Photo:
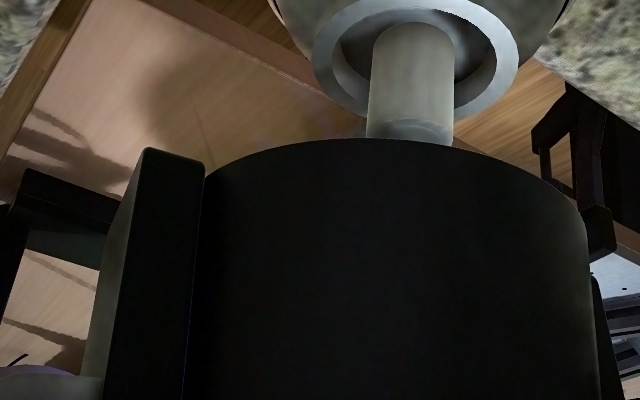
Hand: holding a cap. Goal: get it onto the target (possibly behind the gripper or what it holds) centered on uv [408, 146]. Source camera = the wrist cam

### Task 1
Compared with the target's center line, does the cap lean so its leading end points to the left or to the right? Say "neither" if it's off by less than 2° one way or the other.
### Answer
neither

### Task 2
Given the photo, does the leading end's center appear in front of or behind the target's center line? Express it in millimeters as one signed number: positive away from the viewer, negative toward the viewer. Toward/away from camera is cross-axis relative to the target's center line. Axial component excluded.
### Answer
2.6

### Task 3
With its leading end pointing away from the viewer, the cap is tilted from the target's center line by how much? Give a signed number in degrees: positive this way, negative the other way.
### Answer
-1

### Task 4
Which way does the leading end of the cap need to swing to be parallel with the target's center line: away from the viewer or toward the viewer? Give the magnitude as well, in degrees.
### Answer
1° away
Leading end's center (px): [378, 245]
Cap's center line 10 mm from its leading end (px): [374, 317]
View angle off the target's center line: 56°
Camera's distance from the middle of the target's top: 10.2 cm
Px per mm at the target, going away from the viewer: 4.1
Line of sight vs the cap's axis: 65°
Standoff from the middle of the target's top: 14.1 mm
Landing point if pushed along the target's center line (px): [385, 155]
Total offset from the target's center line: 4.1 mm
